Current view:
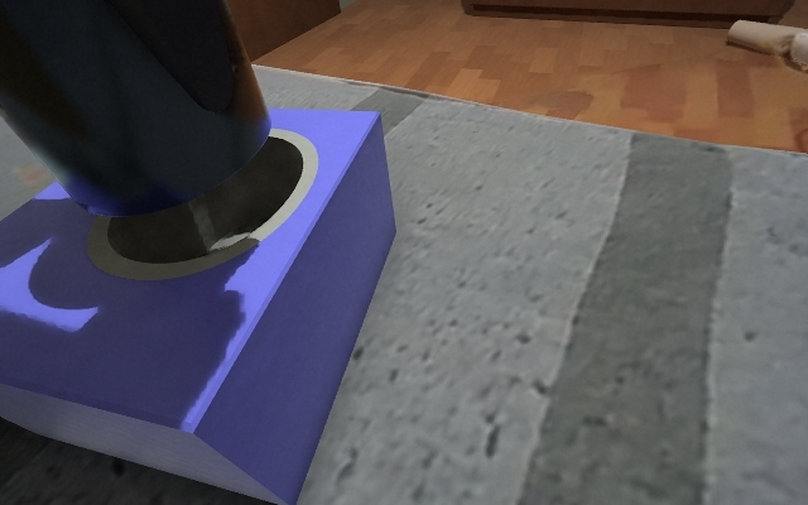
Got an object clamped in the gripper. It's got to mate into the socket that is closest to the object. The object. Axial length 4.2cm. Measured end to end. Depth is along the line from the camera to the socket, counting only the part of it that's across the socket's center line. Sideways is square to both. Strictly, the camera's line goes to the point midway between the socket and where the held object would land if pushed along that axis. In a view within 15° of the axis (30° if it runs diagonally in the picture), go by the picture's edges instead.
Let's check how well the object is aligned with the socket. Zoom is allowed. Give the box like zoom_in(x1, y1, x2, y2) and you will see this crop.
zoom_in(0, 0, 460, 460)
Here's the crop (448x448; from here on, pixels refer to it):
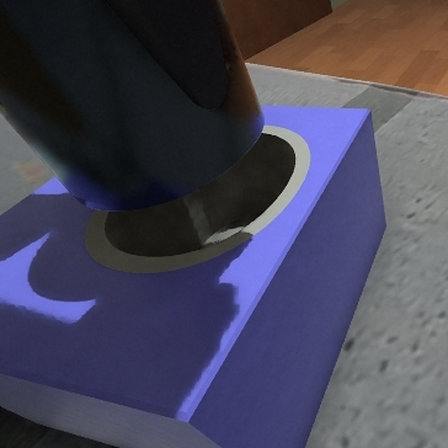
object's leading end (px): (177, 146)
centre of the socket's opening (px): (207, 183)
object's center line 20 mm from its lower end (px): (109, 29)
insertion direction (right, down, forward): [0.08, 0.69, 0.72]
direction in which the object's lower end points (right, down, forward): [0.10, 0.69, 0.72]
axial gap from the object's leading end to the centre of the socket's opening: 9 mm
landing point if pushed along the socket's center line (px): (198, 184)
